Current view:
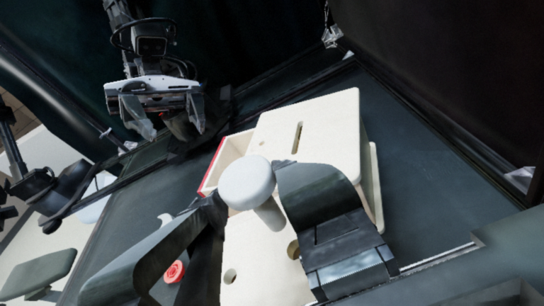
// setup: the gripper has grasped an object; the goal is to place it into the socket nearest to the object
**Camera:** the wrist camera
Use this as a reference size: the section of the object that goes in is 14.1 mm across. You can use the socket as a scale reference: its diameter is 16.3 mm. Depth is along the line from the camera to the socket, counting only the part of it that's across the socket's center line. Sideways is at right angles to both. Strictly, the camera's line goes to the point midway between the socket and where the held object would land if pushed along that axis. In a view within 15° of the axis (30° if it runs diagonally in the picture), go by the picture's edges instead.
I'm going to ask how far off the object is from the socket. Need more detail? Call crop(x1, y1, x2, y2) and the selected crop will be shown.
crop(190, 176, 320, 306)
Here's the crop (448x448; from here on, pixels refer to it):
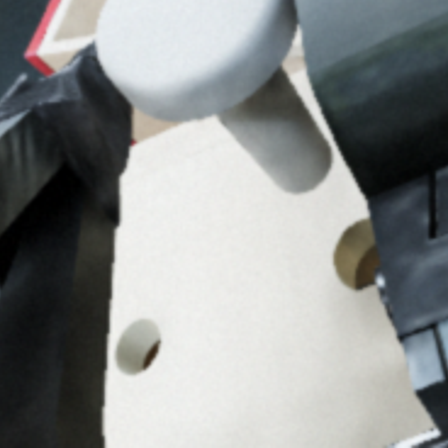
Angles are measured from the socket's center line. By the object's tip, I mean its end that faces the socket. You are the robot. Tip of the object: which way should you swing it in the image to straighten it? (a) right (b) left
a
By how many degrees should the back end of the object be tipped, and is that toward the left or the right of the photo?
3°, toward the left.
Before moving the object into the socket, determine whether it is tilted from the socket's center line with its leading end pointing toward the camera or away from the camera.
away
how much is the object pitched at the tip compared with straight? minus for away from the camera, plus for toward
-4°
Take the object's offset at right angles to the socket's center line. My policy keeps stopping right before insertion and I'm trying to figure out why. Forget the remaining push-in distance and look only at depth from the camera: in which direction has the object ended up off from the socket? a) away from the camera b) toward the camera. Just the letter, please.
a
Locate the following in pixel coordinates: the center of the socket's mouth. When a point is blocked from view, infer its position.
x=368, y=253
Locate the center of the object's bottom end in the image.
x=302, y=163
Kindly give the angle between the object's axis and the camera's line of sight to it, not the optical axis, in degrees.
35°
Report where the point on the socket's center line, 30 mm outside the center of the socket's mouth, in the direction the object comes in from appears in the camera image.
x=308, y=189
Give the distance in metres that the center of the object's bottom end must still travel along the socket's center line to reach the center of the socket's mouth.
0.0269 m
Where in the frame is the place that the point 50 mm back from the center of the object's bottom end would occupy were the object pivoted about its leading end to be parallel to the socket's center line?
x=174, y=21
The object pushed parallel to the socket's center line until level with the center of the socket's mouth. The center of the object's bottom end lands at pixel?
x=354, y=221
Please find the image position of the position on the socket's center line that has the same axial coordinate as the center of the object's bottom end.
x=315, y=196
